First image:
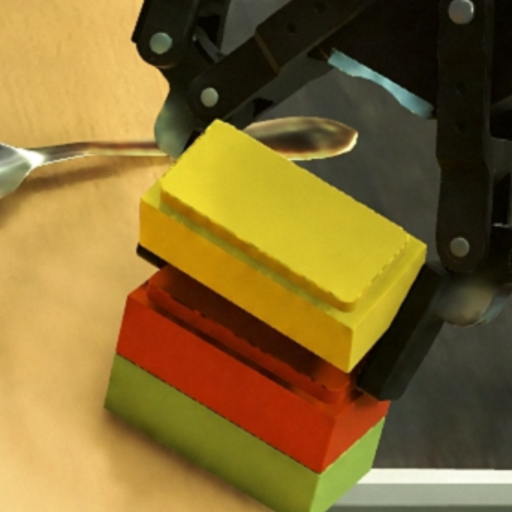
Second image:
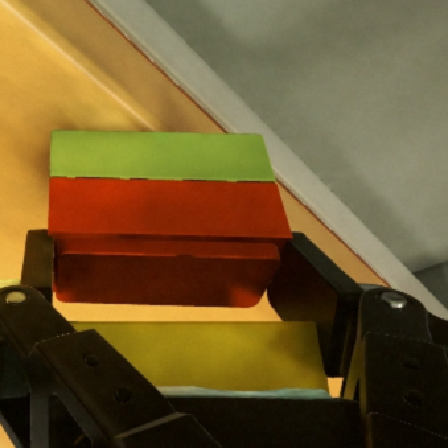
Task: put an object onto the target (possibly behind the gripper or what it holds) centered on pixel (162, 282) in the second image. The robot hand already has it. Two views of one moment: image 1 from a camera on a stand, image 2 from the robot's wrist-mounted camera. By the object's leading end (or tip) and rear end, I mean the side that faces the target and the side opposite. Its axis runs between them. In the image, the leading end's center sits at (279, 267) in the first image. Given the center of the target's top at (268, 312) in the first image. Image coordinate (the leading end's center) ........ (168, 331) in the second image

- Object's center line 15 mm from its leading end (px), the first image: (282, 231)
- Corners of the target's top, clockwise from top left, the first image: (142, 280), (203, 234), (394, 344), (336, 394)
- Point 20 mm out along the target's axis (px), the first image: (283, 251)
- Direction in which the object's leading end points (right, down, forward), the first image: [-0.05, 0.57, 0.82]
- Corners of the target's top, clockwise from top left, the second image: (56, 251), (286, 258), (256, 309), (54, 303)
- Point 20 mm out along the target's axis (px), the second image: (170, 351)
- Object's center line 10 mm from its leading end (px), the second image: (171, 371)
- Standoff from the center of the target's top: 14.7 mm
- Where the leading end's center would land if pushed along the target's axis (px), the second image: (162, 282)
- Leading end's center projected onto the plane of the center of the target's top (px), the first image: (268, 312)

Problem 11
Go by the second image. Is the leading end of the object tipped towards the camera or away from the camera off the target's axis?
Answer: Towards

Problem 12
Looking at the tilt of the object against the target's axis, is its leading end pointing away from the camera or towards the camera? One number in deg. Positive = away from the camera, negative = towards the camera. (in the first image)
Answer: +17

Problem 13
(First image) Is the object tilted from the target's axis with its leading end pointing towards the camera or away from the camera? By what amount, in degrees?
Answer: 17° away
